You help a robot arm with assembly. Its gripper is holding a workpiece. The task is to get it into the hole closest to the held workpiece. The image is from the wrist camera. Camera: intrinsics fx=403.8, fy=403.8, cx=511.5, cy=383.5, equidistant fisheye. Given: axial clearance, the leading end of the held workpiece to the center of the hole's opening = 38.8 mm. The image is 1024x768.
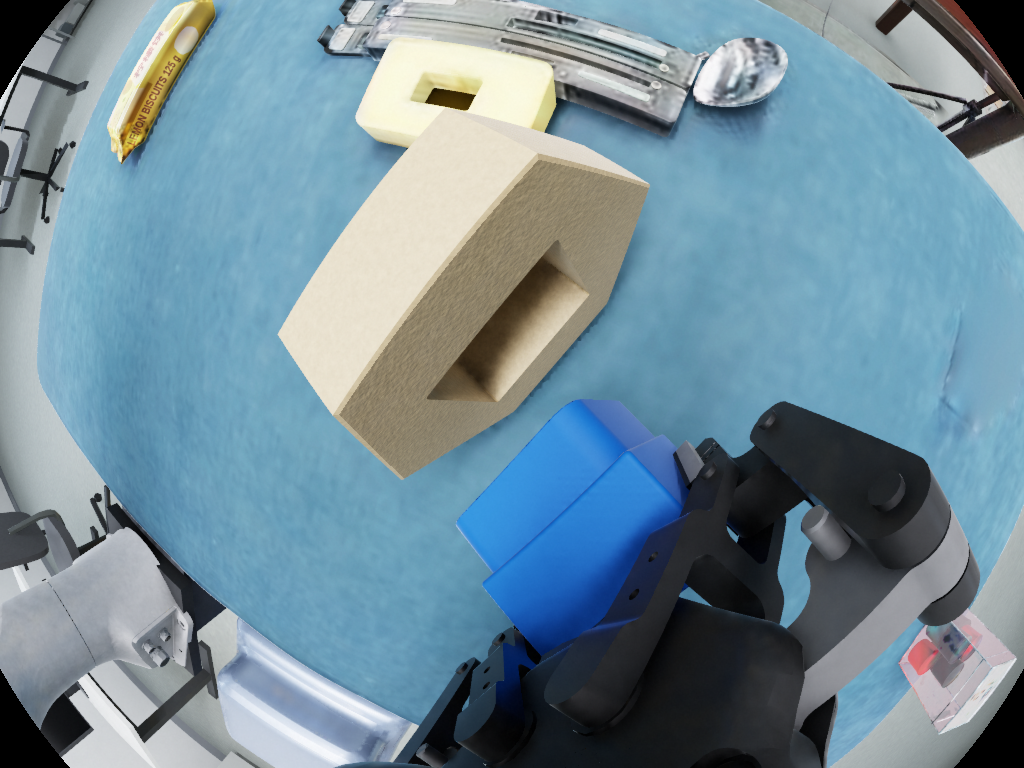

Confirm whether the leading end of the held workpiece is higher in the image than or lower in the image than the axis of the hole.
lower
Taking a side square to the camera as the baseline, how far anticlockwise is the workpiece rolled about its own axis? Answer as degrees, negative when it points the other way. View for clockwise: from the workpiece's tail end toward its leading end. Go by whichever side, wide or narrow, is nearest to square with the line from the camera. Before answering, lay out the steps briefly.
Across its leading end, its midline runs from [494, 511] to [601, 399]
Square to the camera, that would run from [481, 514] to [606, 404]
So it's rolled about 23° anticlockwise
Answer: 23
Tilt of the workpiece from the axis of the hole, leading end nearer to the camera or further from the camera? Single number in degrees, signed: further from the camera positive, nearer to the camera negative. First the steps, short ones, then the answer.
If it were straight, the workpiece would be seen about 84° from end-on
It's seen about 78° from end-on
Its tail end leans 84 - 78 = 6° nearer to the camera, so its leading end points further from the camera
Answer: 6
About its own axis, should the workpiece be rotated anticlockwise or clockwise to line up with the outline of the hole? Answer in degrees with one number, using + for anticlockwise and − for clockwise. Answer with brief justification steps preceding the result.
Across its leading end, its midline runs from [494, 511] to [601, 399]
Matched to the hole, that would run from [490, 513] to [604, 399]
So it's rolled about 7° anticlockwise
Answer: -7
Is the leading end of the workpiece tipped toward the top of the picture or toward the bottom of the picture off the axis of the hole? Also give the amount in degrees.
up, 3 deg
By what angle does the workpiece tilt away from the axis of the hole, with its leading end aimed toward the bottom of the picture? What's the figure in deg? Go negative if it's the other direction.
-3
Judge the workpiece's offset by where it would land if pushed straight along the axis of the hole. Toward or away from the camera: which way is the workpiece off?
Toward the camera
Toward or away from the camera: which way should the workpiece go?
Away from the camera
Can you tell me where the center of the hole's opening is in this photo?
[521, 337]
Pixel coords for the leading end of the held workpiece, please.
[544, 460]
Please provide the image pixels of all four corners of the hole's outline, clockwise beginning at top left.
[557, 238], [589, 294], [497, 402], [425, 399]
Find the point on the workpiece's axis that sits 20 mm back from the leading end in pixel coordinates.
[582, 502]
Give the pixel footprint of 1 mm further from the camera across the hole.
0.9
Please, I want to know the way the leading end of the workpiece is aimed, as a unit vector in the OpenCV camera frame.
[-0.62, -0.68, 0.39]
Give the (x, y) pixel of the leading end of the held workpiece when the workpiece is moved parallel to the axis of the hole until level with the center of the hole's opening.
[470, 386]
